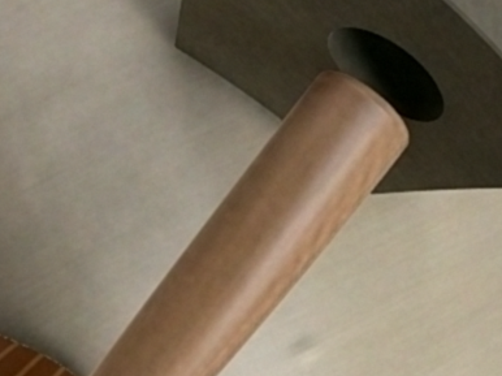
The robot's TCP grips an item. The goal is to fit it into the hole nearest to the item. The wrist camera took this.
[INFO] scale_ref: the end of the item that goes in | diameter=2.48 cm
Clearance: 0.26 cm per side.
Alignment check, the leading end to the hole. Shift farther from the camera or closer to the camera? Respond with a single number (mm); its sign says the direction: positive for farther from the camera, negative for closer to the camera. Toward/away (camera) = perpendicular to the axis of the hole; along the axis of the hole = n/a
-1.8
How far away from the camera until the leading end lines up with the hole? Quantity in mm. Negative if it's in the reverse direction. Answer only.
-1.8
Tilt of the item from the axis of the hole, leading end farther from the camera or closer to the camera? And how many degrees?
Closer, 8.5 deg
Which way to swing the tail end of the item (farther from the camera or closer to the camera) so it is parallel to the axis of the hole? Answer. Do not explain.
Closer
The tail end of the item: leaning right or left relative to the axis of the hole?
Left
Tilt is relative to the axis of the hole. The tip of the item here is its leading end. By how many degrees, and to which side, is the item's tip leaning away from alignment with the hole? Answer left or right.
2.5 degrees, right
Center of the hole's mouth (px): (385,76)
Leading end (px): (368,103)
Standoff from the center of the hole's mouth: 8.0 mm
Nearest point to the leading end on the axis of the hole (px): (368,99)
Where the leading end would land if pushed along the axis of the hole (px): (384,79)
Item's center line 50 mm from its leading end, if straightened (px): (245,274)
